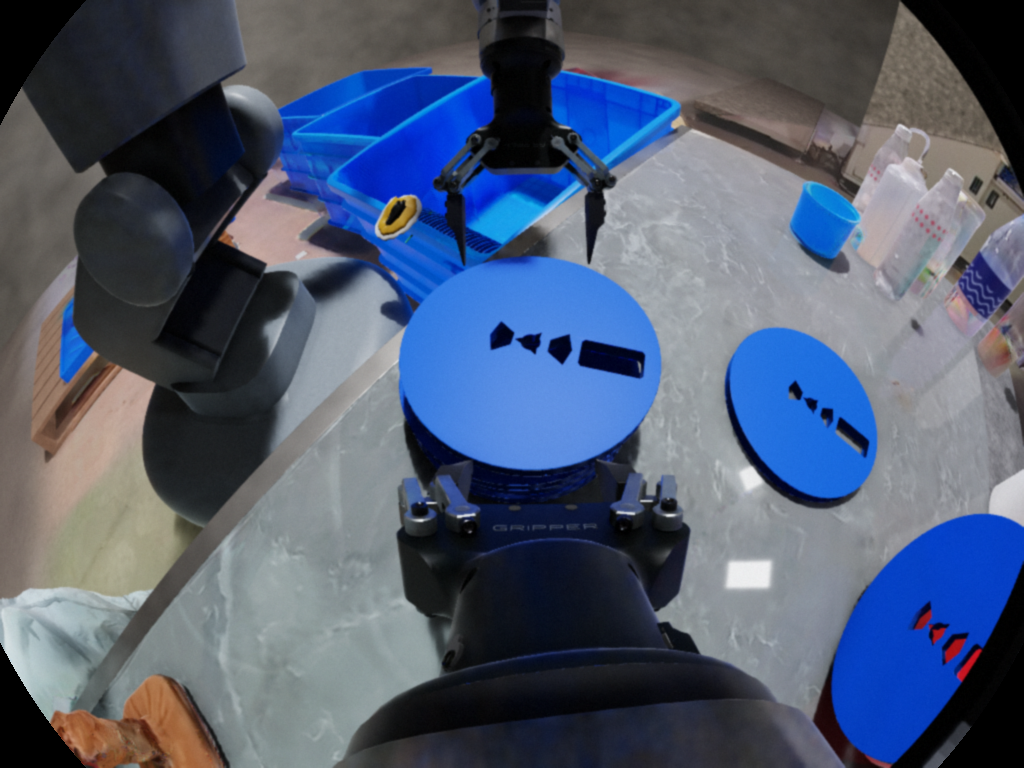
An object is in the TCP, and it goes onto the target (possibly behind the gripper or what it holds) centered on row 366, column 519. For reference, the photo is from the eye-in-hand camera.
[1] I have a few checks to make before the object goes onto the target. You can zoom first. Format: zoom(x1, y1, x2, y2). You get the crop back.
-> zoom(330, 160, 850, 680)
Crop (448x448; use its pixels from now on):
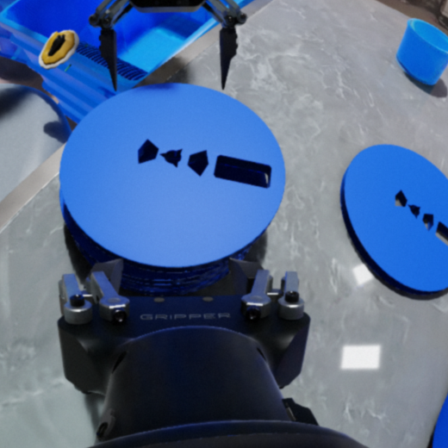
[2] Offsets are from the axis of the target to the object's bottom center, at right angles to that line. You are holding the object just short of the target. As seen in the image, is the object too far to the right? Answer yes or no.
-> Yes
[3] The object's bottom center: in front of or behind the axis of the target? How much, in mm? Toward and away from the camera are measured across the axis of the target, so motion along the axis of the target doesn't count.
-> 0.1 mm behind
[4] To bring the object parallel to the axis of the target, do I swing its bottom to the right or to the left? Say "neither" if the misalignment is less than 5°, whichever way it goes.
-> neither
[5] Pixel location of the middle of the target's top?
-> [162, 178]
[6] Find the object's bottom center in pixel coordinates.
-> [172, 165]
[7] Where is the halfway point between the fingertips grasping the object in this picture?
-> [175, 260]
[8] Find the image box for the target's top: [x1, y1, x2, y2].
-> [59, 105, 266, 279]
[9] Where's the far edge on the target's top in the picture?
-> [162, 105]
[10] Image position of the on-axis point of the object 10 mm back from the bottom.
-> [172, 158]
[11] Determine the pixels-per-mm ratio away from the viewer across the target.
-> 1.0
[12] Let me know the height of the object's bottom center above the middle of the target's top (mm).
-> 17.1
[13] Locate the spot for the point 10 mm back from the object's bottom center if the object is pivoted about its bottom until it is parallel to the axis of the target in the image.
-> [172, 158]
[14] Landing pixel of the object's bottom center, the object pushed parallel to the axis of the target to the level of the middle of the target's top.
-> [172, 178]
